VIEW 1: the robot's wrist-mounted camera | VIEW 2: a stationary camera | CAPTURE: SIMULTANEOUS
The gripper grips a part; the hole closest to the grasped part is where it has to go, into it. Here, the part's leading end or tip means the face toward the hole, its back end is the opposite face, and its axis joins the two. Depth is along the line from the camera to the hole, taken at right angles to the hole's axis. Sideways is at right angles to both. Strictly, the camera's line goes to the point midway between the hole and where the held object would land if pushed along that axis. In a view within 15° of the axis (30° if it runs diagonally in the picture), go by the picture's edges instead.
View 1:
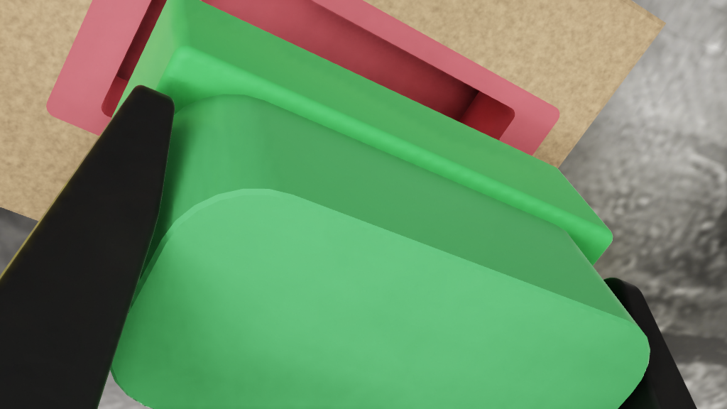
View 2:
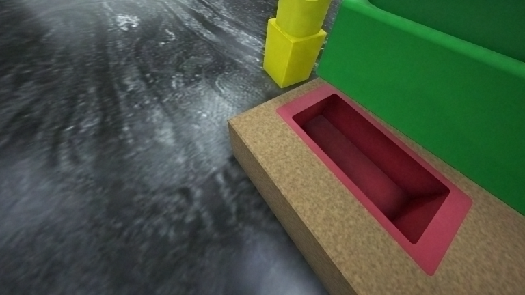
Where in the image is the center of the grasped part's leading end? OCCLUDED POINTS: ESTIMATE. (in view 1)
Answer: (335, 181)
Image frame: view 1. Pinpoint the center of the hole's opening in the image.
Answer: (317, 111)
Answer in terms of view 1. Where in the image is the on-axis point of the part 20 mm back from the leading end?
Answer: (367, 264)
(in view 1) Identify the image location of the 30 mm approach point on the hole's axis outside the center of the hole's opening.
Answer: (341, 197)
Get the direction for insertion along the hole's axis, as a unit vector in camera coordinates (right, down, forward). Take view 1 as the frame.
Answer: [-0.16, -0.50, 0.85]
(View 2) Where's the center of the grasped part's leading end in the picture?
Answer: (432, 111)
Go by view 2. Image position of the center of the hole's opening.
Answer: (365, 151)
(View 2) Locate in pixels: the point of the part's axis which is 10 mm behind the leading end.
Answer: (474, 80)
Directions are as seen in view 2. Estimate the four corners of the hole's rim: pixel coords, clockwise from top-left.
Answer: (290, 117), (334, 92), (451, 190), (414, 246)
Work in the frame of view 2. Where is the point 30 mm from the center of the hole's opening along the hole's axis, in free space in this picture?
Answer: (438, 102)
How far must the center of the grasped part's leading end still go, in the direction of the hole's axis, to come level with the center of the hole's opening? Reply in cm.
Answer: 2.79 cm
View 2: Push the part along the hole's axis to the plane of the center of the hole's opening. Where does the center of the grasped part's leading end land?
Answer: (366, 154)
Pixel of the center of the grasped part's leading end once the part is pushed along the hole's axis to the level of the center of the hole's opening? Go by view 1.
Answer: (314, 104)
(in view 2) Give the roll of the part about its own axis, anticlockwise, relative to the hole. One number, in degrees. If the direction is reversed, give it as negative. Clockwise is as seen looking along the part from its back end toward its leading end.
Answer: 1
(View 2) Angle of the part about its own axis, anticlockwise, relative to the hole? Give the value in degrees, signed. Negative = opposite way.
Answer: 1
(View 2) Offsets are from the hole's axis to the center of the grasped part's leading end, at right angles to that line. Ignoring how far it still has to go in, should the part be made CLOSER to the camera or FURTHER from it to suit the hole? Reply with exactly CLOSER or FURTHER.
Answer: FURTHER
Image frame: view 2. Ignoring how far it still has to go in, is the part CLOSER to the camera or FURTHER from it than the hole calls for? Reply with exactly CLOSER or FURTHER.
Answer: CLOSER
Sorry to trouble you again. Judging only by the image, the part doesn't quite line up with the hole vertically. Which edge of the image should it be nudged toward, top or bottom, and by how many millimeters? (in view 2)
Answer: Top, 1.3 mm
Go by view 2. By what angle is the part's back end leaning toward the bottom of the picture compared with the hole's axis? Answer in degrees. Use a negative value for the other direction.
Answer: -5
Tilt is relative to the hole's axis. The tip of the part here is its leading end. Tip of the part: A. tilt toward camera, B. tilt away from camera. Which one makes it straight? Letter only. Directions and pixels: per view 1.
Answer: B
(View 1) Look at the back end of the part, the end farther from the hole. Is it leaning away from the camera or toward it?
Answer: Away
